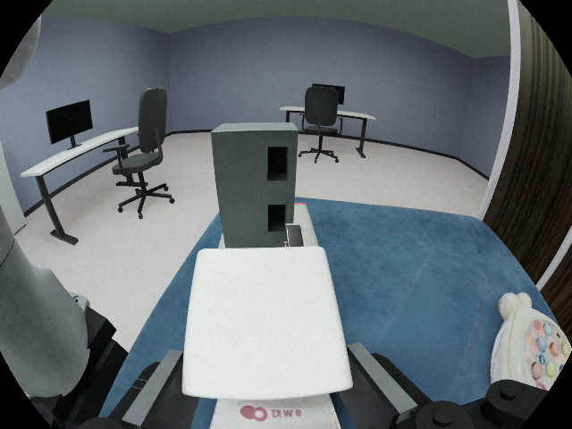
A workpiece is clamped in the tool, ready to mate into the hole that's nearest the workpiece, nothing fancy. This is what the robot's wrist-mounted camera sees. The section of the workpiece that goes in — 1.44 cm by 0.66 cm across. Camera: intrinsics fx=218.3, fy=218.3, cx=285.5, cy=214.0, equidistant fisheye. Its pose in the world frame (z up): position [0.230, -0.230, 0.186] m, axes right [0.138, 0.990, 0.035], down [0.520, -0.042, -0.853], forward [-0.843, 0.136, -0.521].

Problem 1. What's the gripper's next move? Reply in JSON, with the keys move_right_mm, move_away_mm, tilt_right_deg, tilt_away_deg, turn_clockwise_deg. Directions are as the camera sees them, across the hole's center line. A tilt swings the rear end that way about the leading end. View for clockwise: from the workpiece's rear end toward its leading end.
{"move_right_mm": -6.9, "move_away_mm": 8.1, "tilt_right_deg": -1, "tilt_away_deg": -14, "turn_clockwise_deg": -1}
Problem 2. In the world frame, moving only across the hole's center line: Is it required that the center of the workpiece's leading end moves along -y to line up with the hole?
Yes
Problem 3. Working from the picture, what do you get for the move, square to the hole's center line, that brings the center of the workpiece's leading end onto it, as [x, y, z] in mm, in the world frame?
[-0.5, -6.1, -8.7]
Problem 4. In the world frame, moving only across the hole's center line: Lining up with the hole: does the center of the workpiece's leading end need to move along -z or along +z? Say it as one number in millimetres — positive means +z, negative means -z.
-8.7
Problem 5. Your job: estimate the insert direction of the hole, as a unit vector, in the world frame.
[-1.00, 0.08, 0.00]
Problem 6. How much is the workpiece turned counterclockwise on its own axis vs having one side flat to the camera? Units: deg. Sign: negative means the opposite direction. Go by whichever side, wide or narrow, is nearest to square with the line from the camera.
-9
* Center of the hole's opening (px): (276,218)
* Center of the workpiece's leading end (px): (291,233)
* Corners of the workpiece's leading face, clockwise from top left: (285,222), (300,222), (297,242), (283,242)
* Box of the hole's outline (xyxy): [267, 204, 286, 231]
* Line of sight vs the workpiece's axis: 50 degrees
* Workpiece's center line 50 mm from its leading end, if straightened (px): (303,331)
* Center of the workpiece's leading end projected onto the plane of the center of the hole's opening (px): (287,205)
